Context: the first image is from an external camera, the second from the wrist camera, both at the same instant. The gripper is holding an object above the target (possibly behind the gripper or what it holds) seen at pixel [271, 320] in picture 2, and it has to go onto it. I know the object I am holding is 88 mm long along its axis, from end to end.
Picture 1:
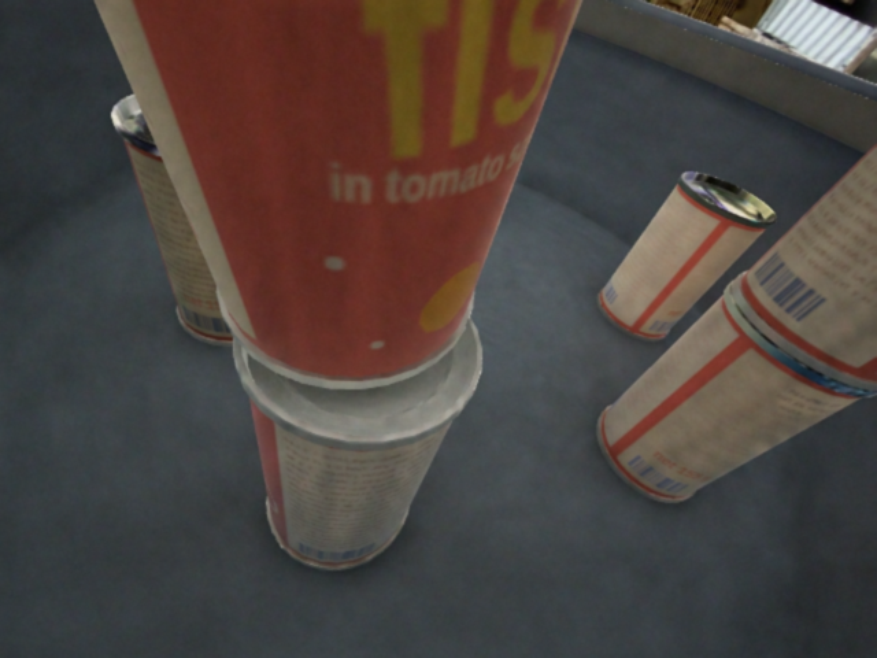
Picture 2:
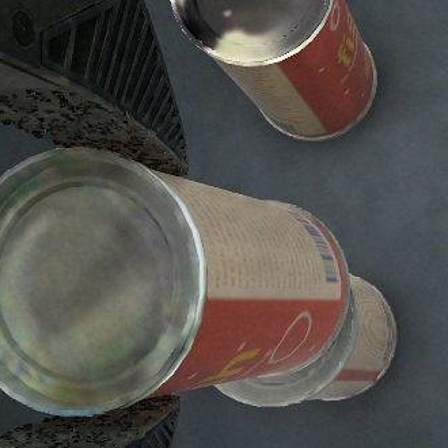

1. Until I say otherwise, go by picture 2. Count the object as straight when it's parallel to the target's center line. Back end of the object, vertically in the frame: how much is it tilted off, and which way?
7°, down
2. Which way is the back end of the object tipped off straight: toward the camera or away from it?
The back end is tipped away from the camera.
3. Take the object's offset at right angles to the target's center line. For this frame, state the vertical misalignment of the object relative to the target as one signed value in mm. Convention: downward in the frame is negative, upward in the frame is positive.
+8 mm
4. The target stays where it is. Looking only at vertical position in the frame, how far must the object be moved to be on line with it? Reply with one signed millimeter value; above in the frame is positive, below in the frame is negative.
-8 mm
